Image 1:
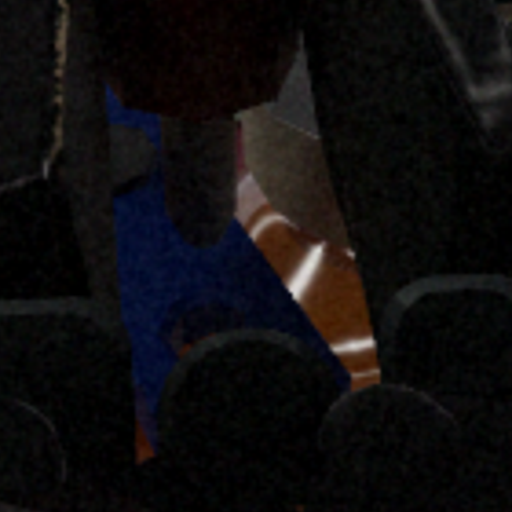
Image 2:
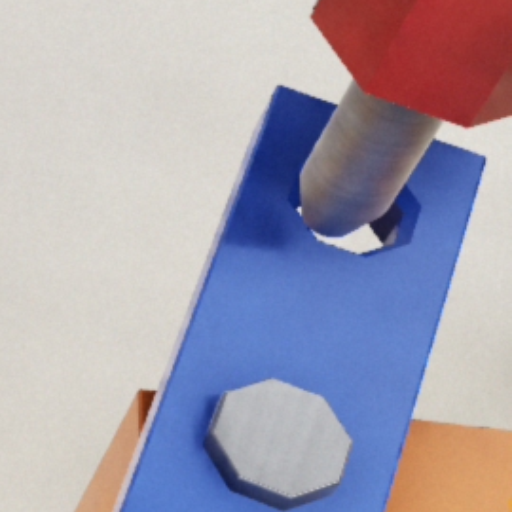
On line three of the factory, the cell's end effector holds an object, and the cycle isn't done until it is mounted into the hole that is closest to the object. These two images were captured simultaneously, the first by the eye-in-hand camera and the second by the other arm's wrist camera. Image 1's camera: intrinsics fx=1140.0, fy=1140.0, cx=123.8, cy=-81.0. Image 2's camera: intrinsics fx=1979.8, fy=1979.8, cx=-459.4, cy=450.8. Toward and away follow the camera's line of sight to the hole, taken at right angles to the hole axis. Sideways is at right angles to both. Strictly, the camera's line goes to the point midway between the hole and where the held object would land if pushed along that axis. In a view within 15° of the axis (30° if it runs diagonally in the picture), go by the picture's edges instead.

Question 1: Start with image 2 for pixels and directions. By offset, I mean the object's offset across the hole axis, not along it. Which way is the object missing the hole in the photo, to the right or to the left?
It's missing it to the left.
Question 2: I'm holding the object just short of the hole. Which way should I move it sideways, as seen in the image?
Right.
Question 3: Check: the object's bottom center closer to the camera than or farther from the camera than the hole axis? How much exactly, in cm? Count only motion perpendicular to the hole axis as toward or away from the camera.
closer, 0.75 cm
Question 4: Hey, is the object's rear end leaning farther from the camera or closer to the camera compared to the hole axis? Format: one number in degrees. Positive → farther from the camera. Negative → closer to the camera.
1
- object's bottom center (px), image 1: x=202, y=234
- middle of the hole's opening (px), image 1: x=214, y=331
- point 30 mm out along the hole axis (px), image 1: x=205, y=80
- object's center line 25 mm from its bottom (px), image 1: x=194, y=28
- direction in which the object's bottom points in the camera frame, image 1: [0.06, 0.86, 0.50]
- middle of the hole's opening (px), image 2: x=354, y=203
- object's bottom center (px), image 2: x=327, y=218
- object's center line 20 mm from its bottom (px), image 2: x=431, y=43
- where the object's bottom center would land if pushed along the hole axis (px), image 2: x=303, y=256
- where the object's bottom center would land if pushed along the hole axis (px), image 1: x=203, y=271
